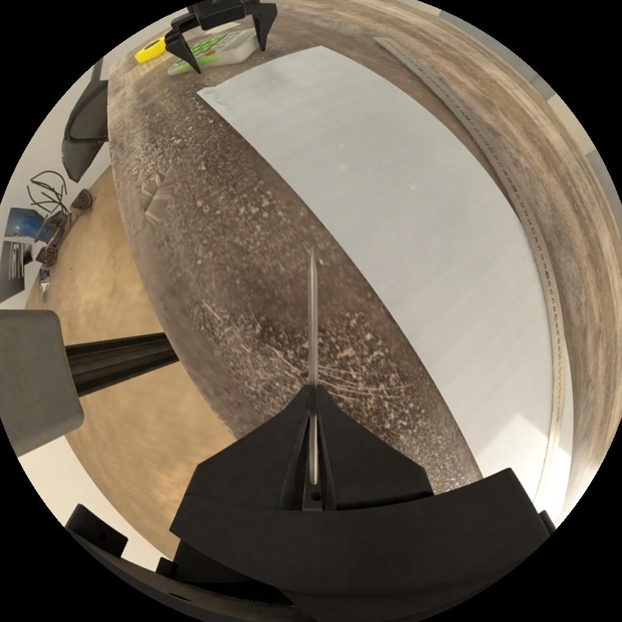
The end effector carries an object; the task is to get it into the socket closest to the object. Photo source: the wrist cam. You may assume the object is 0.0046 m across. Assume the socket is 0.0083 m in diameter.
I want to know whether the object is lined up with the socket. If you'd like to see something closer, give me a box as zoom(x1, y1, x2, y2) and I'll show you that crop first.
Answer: zoom(260, 420, 360, 520)
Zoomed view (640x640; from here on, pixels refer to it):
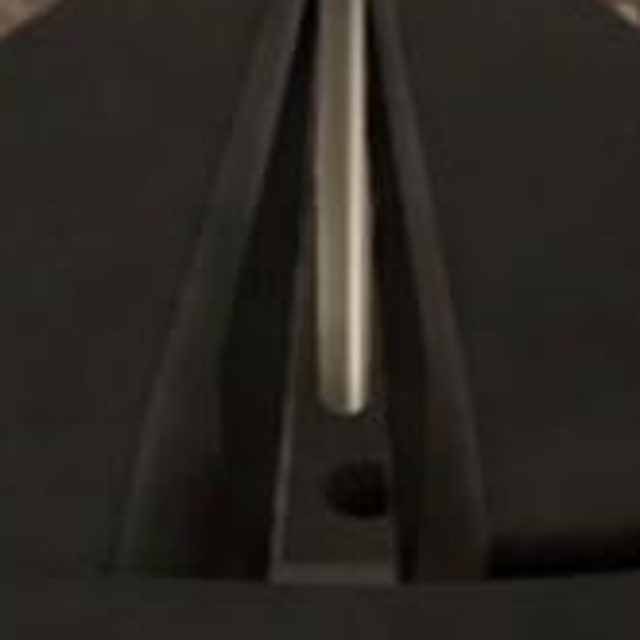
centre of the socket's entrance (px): [366, 489]
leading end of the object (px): [344, 402]
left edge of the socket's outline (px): [321, 490]
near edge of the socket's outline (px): [367, 519]
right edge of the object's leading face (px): [369, 401]
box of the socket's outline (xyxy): [322, 460, 411, 519]
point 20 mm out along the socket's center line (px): [363, 342]
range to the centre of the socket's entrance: 14.9 cm
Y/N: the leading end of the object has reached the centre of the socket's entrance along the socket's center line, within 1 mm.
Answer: no
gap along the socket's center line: 6.0 mm
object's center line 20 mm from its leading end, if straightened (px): [339, 247]
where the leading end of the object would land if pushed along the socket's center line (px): [345, 443]
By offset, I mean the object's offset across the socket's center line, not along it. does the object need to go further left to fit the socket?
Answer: no
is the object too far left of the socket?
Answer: yes
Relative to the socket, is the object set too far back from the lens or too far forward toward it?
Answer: Too far back from the lens, 6.7 mm.
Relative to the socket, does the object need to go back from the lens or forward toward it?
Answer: Forward toward the lens, 6.7 mm.
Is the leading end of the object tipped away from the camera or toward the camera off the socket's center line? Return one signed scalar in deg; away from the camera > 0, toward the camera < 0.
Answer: 0.5
